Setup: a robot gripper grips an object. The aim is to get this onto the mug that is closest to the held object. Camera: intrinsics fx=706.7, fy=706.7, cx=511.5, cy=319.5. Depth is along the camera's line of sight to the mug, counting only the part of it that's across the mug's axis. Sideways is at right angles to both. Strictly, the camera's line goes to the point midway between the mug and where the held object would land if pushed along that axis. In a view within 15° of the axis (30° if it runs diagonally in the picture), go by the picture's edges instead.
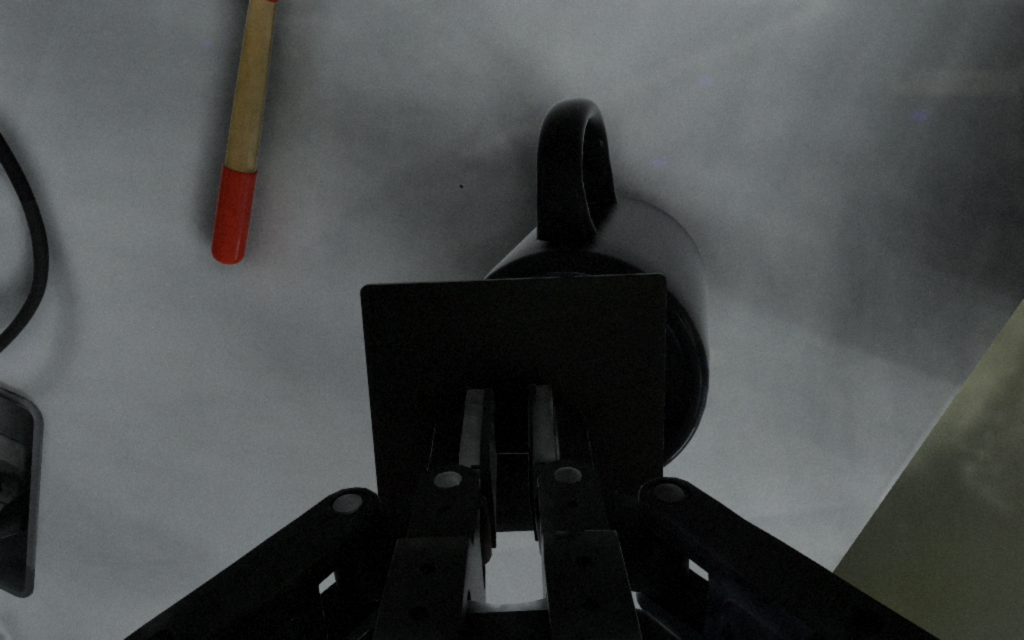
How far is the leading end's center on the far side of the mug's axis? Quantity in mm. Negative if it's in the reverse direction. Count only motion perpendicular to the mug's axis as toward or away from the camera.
-1

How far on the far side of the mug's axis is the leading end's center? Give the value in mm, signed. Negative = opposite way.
-1

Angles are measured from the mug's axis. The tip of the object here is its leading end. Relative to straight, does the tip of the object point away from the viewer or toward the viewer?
away

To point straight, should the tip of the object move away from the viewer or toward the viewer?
toward

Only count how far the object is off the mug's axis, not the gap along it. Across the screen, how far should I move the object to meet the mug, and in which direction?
9 mm to the right
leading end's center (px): (518, 419)
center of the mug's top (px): (571, 380)
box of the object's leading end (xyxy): [360, 272, 665, 552]
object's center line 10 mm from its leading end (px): (519, 434)
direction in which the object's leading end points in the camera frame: [-0.02, -0.25, 0.97]
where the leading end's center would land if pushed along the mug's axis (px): (545, 366)
